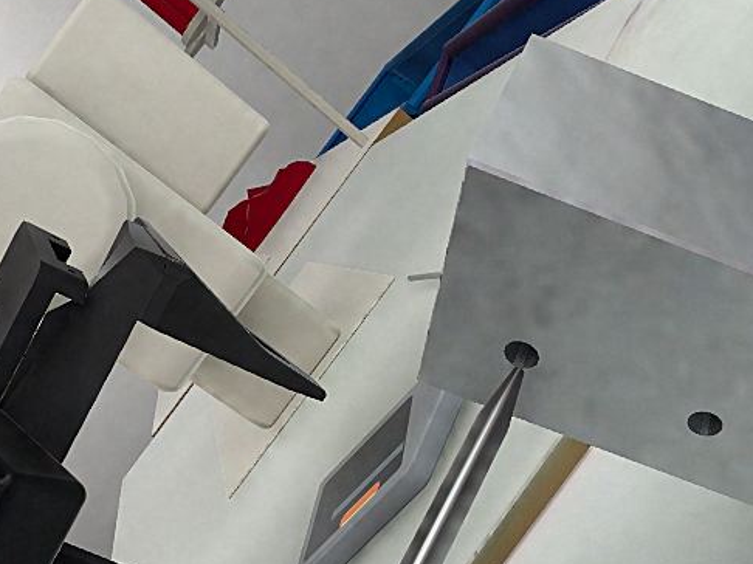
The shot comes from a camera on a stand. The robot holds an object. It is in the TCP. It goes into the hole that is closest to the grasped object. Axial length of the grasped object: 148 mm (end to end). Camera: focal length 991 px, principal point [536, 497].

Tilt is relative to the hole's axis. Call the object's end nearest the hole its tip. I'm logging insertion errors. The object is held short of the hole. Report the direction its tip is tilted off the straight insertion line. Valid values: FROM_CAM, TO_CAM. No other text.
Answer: FROM_CAM
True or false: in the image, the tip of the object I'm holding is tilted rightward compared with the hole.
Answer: True
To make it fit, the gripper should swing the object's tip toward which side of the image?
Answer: Left
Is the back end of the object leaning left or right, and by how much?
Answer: Left, 4°
